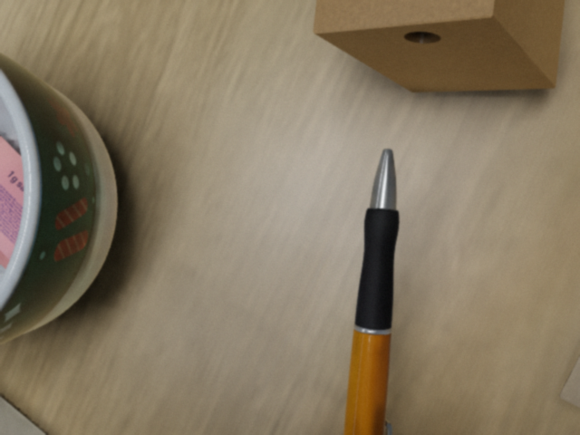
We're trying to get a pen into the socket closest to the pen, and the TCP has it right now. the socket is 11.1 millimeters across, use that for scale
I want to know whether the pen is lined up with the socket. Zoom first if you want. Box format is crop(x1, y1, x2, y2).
crop(210, 0, 570, 360)
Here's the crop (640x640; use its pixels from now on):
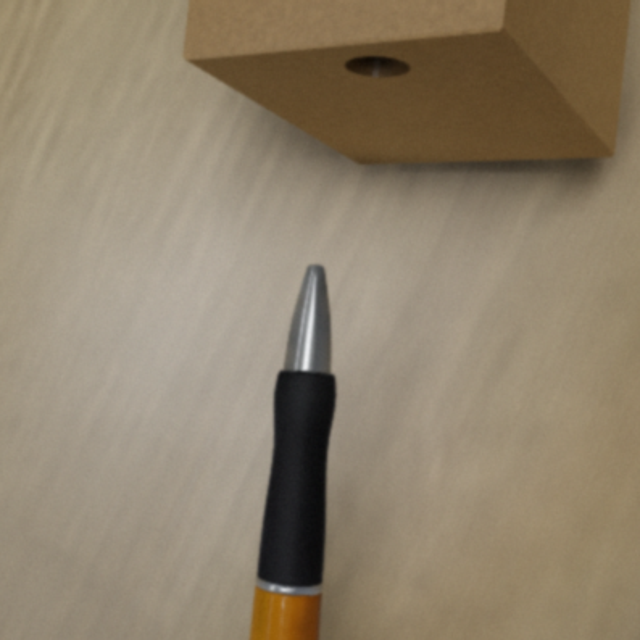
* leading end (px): (316,265)
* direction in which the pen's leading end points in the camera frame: [0.08, -1.00, -0.05]
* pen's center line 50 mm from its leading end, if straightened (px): (282,571)
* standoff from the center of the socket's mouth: 36.0 mm

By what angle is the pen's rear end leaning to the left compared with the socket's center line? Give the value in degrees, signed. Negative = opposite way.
-1.4

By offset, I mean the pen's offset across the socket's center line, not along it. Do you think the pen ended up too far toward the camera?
Yes

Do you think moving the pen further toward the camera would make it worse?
Yes
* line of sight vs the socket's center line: 72.3°

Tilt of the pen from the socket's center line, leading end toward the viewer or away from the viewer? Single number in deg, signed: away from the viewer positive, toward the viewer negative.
-4.4

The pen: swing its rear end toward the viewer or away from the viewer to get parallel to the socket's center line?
toward
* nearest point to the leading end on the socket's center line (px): (354,276)
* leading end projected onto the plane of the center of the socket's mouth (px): (340,47)
